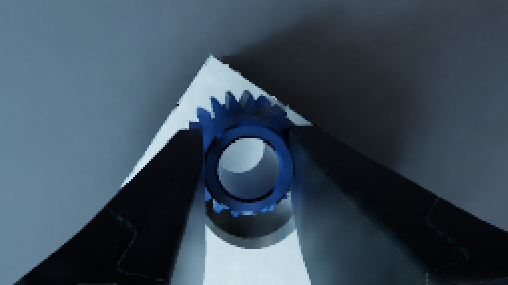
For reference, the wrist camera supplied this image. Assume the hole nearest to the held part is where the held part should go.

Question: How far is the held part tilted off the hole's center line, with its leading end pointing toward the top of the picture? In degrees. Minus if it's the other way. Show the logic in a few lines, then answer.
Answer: Leading end at [238, 146]
20 mm back along its center line: [248, 169]
If it were straight, that would be at [241, 152]
The difference has a component of 16.7 px toward the bottom of the picture
At about 6.0 px/mm, that's 16.7 / 6.0 = 2.8 mm
Its rear end leans asin(2.8 / 20) = 8° that way, so its leading end points toward the top of the picture
So: +8
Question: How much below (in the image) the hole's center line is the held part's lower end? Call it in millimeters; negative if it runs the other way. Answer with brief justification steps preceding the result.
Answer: Leading end at [238, 146], hole at [252, 192]
Gap along the axis ≈ 14.7 mm
Pushed straight in, it lands at [236, 143]
Its miss has a component of 49.5 px toward the top of the picture
Scale that way ≈ 4.53 px/mm
Offset = 49.5 / 4.53 = 10.9 mm
So: -10.9
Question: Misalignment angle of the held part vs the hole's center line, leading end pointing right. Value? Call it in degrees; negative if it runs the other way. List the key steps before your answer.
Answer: Leading end at [238, 146]
20 mm back along its center line: [248, 169]
If it were straight, that would be at [241, 152]
The difference has a component of 6.7 px right
At about 6.02 px/mm, that's 6.7 / 6.02 = 1.1 mm
Its rear end leans asin(1.1 / 20) = 3° that way, so its leading end points left
So: -3
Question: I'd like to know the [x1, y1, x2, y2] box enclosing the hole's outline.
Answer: [196, 136, 308, 248]
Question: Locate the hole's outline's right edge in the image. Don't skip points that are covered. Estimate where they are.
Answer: [309, 192]
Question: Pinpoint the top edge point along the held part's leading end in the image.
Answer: [238, 89]
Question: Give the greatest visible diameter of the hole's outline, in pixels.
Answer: 114
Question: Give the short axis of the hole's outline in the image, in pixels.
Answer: 112
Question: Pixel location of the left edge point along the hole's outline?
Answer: [195, 192]
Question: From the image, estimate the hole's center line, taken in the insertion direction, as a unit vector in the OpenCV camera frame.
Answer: [0.03, -0.01, 1.00]
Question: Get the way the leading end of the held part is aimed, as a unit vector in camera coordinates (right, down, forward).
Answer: [-0.03, -0.15, 0.99]
